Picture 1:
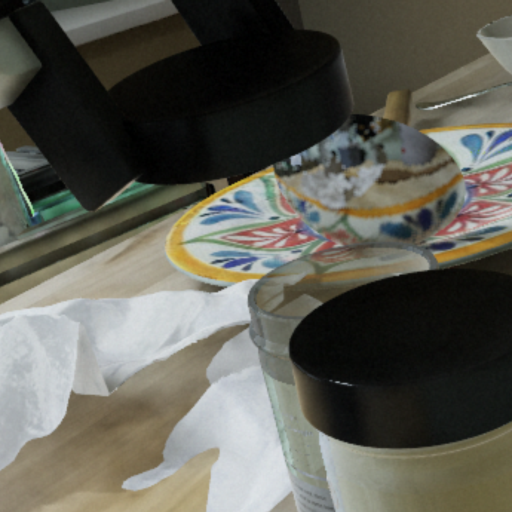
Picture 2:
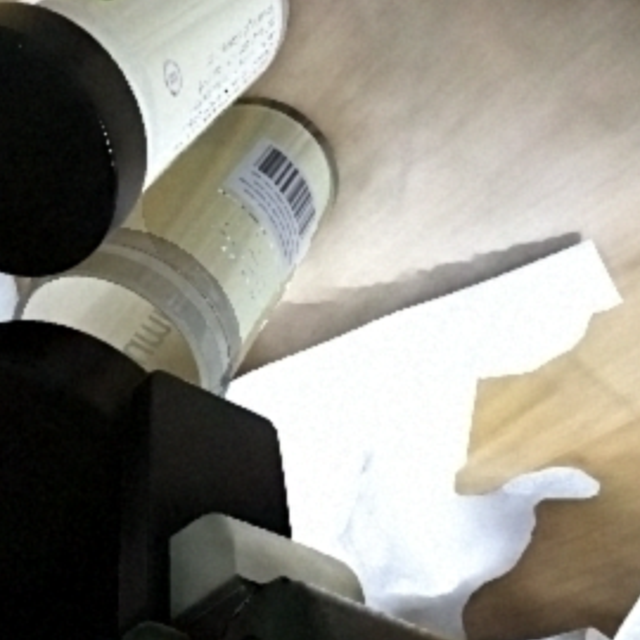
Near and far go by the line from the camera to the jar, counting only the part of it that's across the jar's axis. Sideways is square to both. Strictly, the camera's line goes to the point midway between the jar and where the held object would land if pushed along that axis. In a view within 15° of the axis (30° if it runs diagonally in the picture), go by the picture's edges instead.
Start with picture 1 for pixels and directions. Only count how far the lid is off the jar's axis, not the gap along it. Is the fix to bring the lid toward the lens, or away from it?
Away from the lens, 12.1 mm.
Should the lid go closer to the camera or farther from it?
Farther
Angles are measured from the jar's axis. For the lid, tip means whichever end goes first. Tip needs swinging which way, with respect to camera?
Toward the camera.
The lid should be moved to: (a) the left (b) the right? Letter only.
b
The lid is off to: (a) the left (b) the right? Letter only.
a
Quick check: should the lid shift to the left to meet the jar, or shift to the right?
It should shift to the right.
